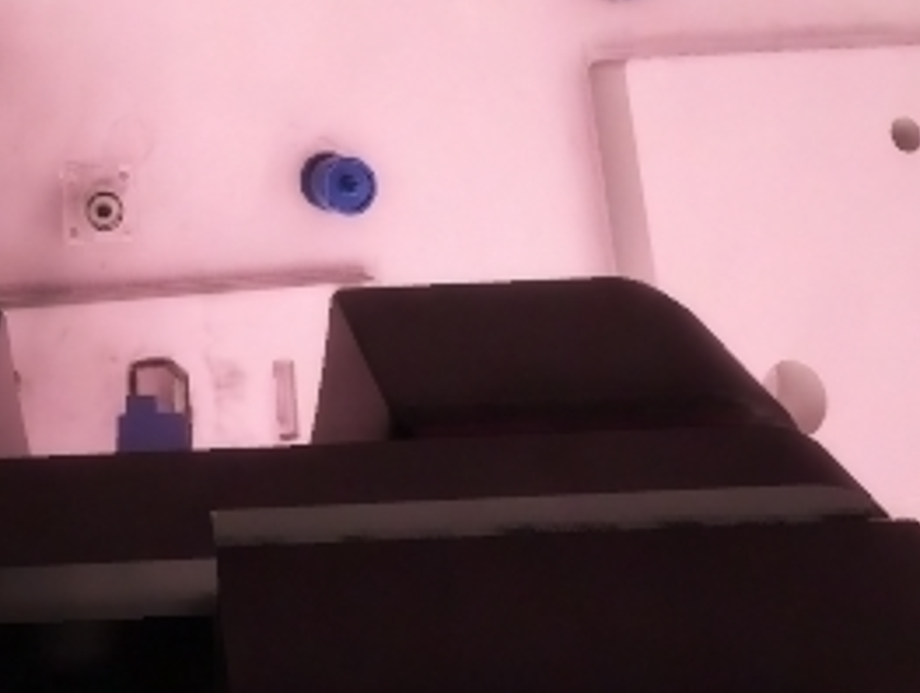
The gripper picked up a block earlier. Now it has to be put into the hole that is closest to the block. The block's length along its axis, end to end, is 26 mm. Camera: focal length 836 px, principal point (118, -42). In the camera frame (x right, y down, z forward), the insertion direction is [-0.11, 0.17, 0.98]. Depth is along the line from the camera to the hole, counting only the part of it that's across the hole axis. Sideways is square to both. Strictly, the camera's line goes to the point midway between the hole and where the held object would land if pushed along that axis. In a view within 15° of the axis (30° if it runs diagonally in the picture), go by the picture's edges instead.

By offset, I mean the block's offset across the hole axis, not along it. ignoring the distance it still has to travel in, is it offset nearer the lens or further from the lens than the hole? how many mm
nearer the lens, 6.3 mm
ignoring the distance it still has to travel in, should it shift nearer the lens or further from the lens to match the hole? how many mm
further from the lens, 6.3 mm
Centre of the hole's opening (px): (160, 411)
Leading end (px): (151, 442)
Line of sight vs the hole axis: 21°
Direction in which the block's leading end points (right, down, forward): [0.00, 0.05, 1.00]
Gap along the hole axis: 27.6 mm
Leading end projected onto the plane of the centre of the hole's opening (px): (132, 392)
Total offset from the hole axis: 7.5 mm
